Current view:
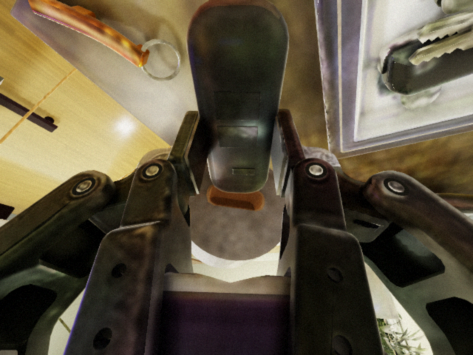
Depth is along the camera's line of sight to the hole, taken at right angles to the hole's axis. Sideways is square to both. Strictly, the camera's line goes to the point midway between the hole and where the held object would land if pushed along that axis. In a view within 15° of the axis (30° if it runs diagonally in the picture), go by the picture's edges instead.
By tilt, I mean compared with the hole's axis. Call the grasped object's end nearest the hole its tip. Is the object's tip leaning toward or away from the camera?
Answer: It's leaning toward the camera.
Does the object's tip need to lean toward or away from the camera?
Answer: It needs to lean away from the camera.
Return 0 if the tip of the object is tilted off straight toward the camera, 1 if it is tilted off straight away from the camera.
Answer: 0
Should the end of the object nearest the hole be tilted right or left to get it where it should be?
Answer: left
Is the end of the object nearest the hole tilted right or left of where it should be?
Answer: right
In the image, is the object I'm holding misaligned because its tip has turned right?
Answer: Yes
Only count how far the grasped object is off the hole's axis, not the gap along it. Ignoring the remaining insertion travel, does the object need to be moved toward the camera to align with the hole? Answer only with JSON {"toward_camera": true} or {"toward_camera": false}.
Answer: {"toward_camera": true}
